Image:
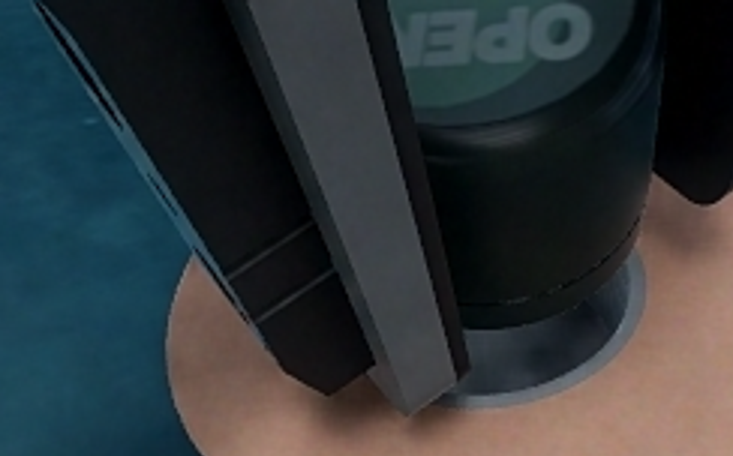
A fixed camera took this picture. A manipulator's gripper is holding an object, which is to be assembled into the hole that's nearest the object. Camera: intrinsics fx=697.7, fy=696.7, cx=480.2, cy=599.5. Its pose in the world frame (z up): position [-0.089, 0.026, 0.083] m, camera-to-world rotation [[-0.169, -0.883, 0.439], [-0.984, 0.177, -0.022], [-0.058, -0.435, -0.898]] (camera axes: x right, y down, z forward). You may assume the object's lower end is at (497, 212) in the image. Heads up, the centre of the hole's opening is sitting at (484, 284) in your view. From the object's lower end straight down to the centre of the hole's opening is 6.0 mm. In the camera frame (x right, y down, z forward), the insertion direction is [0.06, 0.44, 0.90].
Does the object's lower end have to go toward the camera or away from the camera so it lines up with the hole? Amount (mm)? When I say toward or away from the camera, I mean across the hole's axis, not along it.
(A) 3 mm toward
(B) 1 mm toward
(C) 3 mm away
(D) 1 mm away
A

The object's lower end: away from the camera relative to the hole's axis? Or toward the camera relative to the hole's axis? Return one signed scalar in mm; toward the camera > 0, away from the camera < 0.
-3

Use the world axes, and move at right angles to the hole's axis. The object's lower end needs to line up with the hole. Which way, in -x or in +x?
-x

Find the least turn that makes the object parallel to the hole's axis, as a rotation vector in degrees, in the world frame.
[4, 7, 0]

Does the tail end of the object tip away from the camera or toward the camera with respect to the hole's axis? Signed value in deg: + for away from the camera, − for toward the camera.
-7.8

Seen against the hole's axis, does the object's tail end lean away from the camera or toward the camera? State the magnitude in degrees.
Toward, 7.8 degrees

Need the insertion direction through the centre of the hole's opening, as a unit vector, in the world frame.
[0.00, 0.00, -1.00]

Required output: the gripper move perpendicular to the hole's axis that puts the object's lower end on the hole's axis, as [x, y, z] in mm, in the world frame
[-2.8, 2.2, 0.0]

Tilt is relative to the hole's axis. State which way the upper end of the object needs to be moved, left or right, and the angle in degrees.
Right, 3.3 degrees

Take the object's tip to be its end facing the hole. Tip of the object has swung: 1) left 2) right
2

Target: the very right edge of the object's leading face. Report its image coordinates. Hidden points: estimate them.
(643, 194)

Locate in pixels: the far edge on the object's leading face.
(490, 107)

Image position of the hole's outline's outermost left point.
(341, 293)

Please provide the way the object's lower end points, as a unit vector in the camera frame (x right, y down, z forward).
[0.11, 0.31, 0.95]

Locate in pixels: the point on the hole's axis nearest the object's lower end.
(480, 234)

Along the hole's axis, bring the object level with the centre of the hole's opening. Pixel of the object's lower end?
(499, 263)

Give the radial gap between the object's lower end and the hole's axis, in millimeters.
4 mm

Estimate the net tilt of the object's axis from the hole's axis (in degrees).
8.4 degrees
